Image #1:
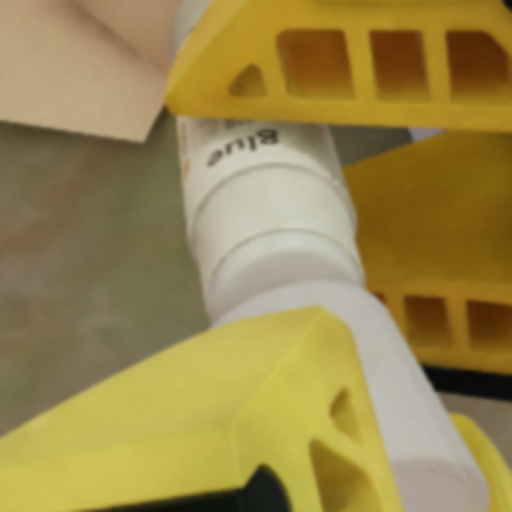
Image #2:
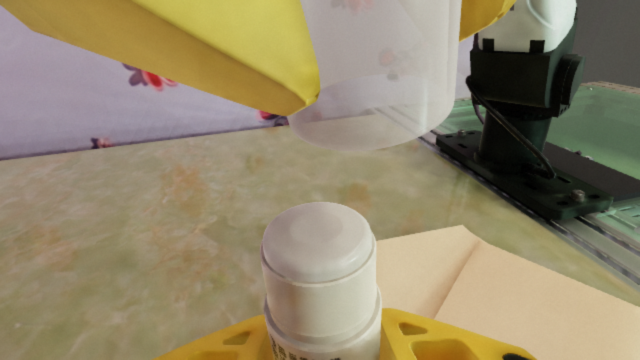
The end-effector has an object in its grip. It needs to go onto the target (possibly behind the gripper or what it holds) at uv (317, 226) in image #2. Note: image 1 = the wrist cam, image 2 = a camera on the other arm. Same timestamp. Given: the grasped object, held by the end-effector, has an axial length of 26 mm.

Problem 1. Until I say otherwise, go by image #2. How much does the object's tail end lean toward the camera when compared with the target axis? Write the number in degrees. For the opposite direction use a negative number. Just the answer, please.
11
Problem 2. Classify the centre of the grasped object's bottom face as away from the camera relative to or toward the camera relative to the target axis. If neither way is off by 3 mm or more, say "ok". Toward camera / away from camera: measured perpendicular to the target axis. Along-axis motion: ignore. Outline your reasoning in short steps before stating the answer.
Image #2: leading end at (367, 105), target at (317, 226)
Image #1: leading end at (290, 363), target at (288, 309)
Let g be the gap along the axis, d the offset away from image #2's camera, and s the offset to the right in image #2
s ≈ 9.1 mm
In image #2 it looks 18.2 mm out along the axis: 0.81 g + 0.58 d - 0.05 s = 18.2
In image #1 it looks -0.9 mm across the axis (right is positive): -1.0 d + 0.01 s = -0.9
Solving: g = 22.3 mm, d = 1.0 mm
So: ok
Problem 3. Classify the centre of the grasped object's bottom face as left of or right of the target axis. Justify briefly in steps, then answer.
Leading end at (367, 105), target at (317, 226)
Gap along the axis ≈ 22.3 mm
Pushed straight on, it lands at (365, 222)
Its miss has a component of 48.2 px right
Scale that way ≈ 5.3 px/mm
Offset = 48.2 / 5.3 = 9.1 mm
So: right
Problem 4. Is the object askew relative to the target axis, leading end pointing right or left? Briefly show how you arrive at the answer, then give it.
Leading end at (367, 105)
10 mm back along its center line: (360, 41)
If it were straight, that would be at (369, 37)
The difference has a component of 9.9 px left
At about 7.11 px/mm, that's 9.9 / 7.11 = 1.4 mm
Its tail end leans asin(1.4 / 10) = 8° that way, so its leading end points right
So: right
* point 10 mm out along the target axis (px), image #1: (296, 355)
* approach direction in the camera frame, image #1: [-0.19, -0.62, 0.76]
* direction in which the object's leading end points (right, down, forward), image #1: [-0.38, -0.67, 0.63]
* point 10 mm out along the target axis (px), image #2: (314, 179)
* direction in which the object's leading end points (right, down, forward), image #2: [0.19, 0.77, 0.61]
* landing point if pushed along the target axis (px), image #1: (271, 255)
